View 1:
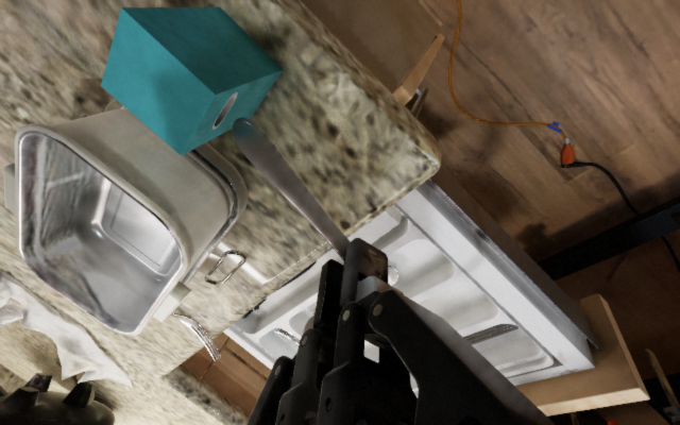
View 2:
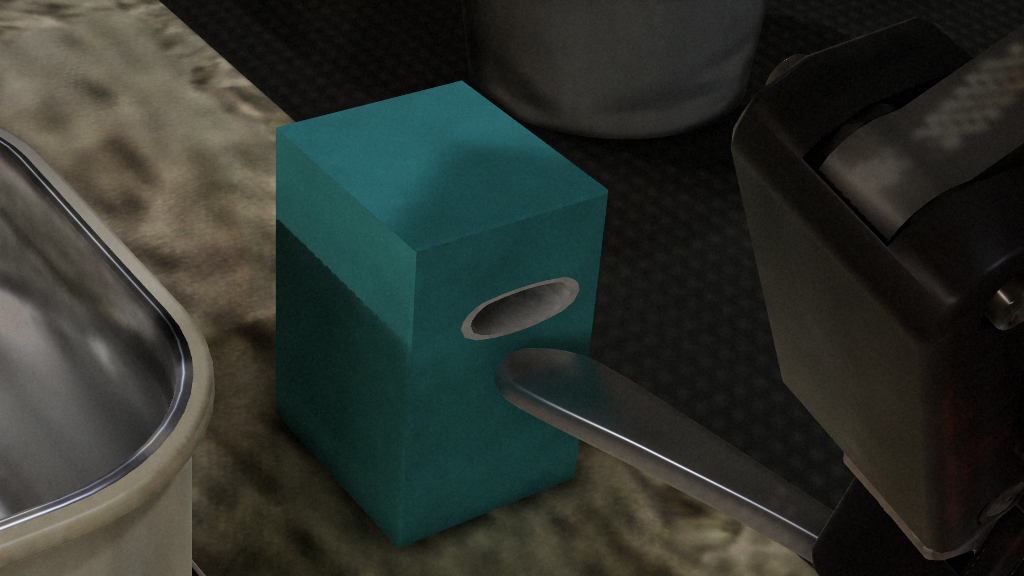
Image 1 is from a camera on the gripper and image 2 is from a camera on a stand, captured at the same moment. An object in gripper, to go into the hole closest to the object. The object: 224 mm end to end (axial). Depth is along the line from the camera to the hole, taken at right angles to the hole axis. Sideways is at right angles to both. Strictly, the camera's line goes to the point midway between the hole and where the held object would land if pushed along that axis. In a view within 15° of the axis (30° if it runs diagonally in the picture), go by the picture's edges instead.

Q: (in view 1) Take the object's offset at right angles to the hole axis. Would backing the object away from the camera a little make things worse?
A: Yes
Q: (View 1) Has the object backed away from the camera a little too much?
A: Yes
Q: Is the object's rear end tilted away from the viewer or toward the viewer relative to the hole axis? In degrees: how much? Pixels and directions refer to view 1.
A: toward, 9°
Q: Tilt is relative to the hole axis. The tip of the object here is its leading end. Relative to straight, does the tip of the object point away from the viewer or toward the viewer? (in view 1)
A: away
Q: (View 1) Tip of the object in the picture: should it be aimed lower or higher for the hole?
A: lower
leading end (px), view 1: (235, 121)
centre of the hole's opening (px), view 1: (224, 111)
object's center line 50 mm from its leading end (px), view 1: (297, 193)
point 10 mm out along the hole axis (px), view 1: (240, 125)
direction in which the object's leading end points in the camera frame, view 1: [-0.65, -0.76, 0.01]
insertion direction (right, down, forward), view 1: [-0.73, -0.67, -0.16]
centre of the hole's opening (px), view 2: (521, 308)
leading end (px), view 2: (513, 359)
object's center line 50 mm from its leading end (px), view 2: (697, 469)
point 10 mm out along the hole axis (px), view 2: (554, 337)
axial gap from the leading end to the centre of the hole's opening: 5 mm
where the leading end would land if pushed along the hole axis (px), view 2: (497, 345)
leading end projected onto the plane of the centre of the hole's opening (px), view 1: (228, 114)
